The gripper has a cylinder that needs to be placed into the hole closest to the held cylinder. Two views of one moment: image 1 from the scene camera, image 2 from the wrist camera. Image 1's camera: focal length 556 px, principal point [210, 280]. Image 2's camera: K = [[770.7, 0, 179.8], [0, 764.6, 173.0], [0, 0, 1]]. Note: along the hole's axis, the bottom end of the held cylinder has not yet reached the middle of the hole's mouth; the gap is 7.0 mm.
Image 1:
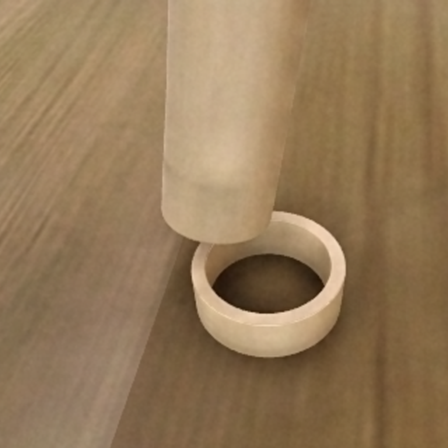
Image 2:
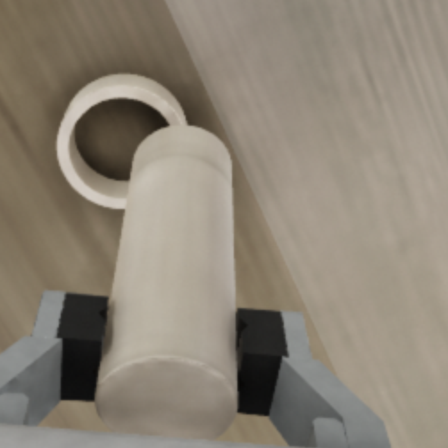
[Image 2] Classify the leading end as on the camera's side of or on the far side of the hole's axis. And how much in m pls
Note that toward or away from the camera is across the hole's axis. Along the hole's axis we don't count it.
far side, 0.0009 m

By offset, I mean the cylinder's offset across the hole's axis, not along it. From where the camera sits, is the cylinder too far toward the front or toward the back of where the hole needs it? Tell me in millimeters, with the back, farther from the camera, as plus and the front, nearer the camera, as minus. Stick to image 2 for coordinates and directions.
+0.9 mm

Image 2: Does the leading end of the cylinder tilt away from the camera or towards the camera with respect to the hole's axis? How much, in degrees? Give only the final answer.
towards, 12°

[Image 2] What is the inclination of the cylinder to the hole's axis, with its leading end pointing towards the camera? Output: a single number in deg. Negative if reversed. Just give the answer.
12

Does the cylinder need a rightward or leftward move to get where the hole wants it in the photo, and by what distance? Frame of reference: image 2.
Leftward, 18.3 mm

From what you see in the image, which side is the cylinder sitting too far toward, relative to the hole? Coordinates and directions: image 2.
The right
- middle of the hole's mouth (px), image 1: [267, 263]
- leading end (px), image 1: [216, 212]
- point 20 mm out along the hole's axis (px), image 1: [267, 206]
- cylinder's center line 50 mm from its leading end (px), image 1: [235, 17]
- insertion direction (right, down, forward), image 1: [0.08, 0.64, 0.76]
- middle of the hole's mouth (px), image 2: [122, 149]
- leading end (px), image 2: [181, 166]
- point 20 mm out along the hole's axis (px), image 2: [117, 174]
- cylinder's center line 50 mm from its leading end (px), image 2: [175, 278]
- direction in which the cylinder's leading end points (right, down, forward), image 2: [0.03, -0.56, 0.83]
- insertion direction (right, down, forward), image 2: [0.00, -0.38, 0.93]
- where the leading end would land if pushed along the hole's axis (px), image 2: [181, 157]
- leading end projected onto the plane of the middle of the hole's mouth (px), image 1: [218, 231]

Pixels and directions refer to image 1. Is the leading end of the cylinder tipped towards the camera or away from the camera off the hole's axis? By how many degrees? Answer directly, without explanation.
towards, 9°

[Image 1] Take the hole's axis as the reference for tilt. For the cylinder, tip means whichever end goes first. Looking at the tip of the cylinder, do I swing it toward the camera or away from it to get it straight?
Away

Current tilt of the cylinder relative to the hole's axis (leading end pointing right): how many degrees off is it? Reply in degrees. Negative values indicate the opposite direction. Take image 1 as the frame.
-9

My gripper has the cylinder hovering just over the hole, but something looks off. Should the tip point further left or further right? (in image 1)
Further right.
